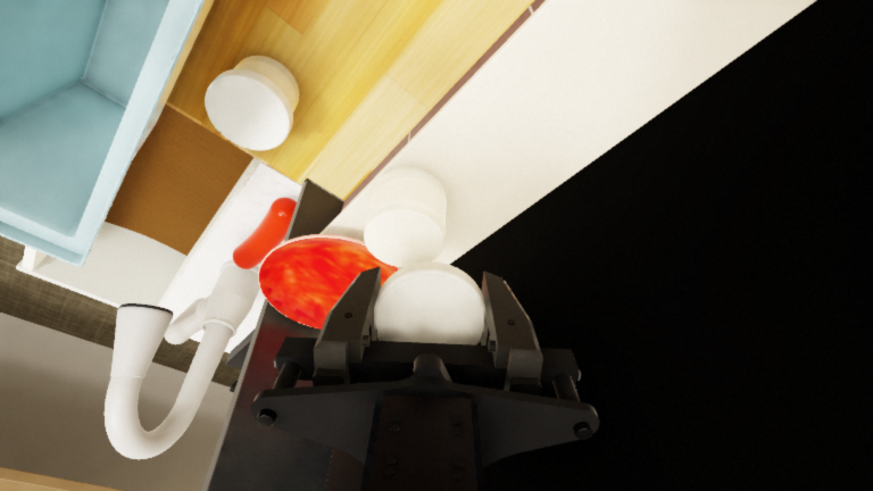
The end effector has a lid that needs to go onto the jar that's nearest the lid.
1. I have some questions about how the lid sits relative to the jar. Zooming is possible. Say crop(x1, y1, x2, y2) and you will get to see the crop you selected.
crop(280, 150, 510, 380)
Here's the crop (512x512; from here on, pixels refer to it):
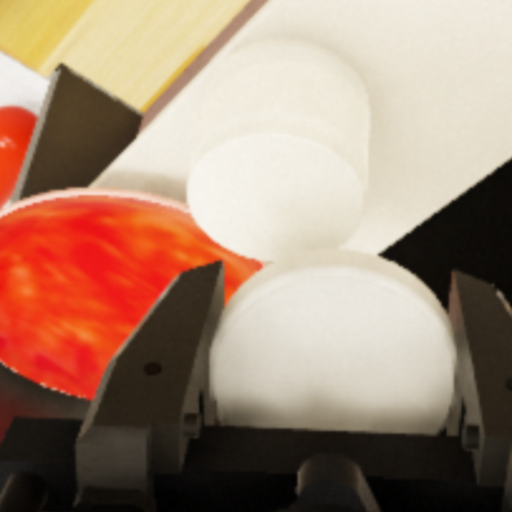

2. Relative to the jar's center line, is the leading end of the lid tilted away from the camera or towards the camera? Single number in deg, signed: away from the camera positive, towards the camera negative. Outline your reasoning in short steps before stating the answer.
If it were straight, the lid would be seen about 54° from end-on
It's seen about 31° from end-on
Its tail end leans 54 - 31 = 23° towards the camera, so its leading end points away from the camera
Answer: 23

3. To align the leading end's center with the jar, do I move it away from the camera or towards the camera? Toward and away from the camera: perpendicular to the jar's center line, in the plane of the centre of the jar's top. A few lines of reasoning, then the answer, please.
Leading end at [334, 358], jar at [276, 203]
Gap along the axis ≈ 42.3 mm
Pushed straight on, it lands at [342, 197]
Its miss has a component of 11.7 px towards the camera
Scale that way ≈ 3.27 px/mm
Offset = 11.7 / 3.27 = 3.6 mm
Answer: Away

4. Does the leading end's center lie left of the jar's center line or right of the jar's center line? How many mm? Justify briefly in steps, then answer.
Leading end at [334, 358], jar at [276, 203]
Gap along the axis ≈ 42.3 mm
Pushed straight on, it lands at [342, 197]
Its miss has a component of 65.1 px right
Scale that way ≈ 4.59 px/mm
Offset = 65.1 / 4.59 = 14.2 mm
Answer: Right, 14.2 mm

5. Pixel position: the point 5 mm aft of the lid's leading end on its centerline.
[333, 373]

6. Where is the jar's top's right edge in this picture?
[366, 211]

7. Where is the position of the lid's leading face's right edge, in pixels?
[454, 368]

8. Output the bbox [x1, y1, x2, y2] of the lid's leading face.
[212, 247, 455, 459]

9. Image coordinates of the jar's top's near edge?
[279, 135]

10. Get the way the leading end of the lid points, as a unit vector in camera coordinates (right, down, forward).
[0.01, -0.38, 0.93]

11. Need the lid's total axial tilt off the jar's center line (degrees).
23°
